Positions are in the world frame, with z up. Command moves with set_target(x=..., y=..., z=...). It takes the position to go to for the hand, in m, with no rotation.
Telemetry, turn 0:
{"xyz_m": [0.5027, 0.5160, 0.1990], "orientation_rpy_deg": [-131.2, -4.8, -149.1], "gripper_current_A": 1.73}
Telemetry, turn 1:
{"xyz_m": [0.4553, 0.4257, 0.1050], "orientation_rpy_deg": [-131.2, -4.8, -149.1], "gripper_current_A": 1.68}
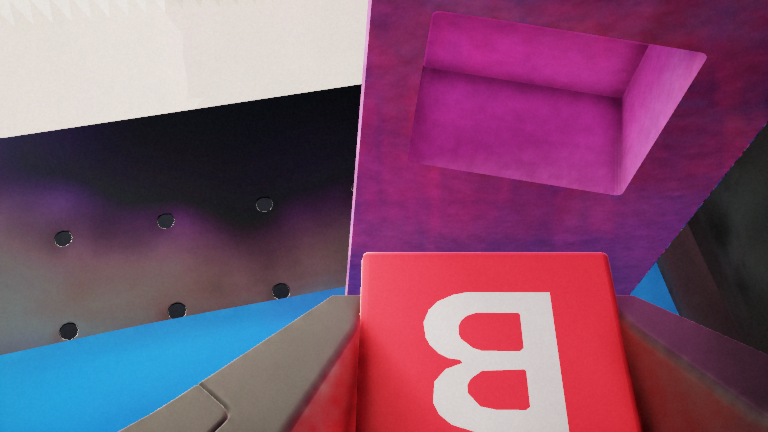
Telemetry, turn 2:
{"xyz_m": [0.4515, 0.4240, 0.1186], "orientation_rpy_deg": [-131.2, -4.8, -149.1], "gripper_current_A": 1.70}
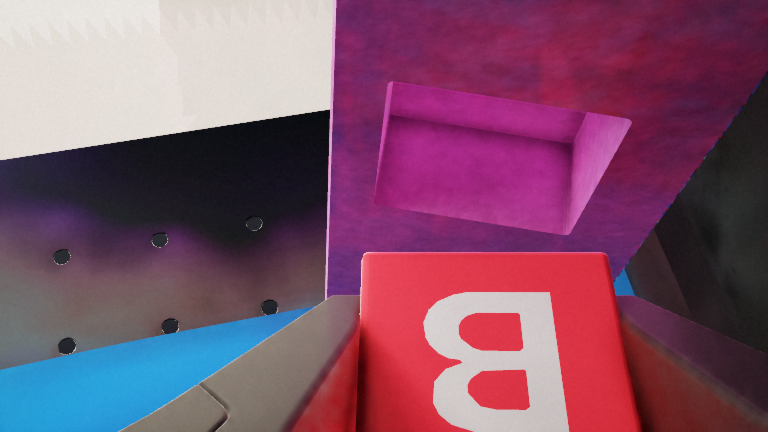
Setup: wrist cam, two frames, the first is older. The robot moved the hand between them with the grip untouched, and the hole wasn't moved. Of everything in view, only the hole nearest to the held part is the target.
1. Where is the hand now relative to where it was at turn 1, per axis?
[-0.0038, -0.0017, 0.0136]
